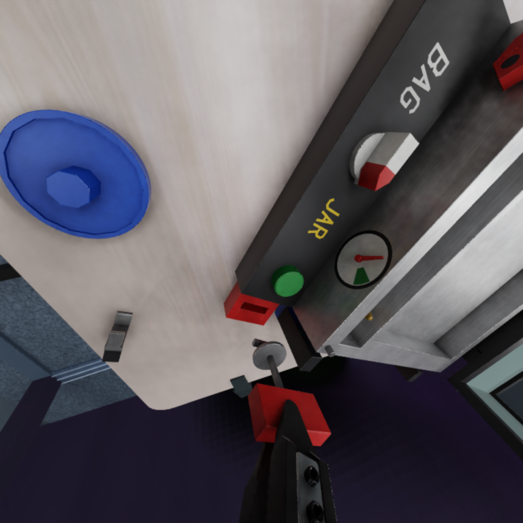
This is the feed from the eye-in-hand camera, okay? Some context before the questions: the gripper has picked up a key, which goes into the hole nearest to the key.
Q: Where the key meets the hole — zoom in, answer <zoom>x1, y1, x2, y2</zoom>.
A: <zoom>210, 280, 360, 430</zoom>
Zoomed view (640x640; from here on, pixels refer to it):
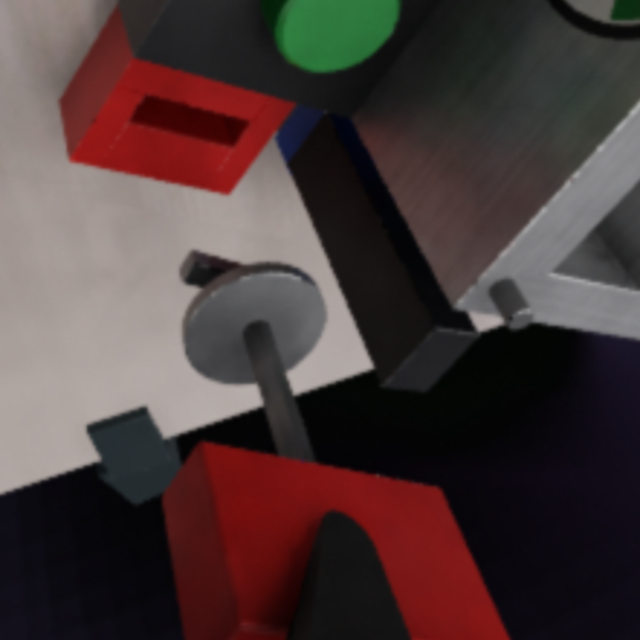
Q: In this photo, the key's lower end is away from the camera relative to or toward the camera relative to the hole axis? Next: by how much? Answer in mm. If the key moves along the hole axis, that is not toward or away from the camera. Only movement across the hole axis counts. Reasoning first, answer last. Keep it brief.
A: Leading end at (236, 268), hole at (191, 122)
Gap along the axis ≈ 33.6 mm
Pushed straight in, it lands at (195, 141)
Its miss has a component of 19.4 px away from the camera
Scale that way ≈ 3.18 px/mm
Offset = 19.4 / 3.18 = 6.1 mm
Final answer: 6.1 mm away
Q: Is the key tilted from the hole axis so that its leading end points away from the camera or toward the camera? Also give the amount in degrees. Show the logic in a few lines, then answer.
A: If it were straight, the key would be seen about 56° from end-on
It's seen about 46° from end-on
Its tail end leans 56 - 46 = 10° toward the camera, so its leading end points away from the camera
Final answer: 10 deg away
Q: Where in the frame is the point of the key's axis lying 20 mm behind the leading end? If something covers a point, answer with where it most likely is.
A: (264, 354)
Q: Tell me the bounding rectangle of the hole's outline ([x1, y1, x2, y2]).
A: [129, 95, 251, 147]
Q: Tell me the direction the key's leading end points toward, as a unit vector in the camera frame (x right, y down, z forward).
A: [-0.22, -0.38, 0.90]
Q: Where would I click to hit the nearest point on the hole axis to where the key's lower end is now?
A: (233, 249)
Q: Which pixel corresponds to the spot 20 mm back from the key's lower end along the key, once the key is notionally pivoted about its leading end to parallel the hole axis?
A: (268, 366)
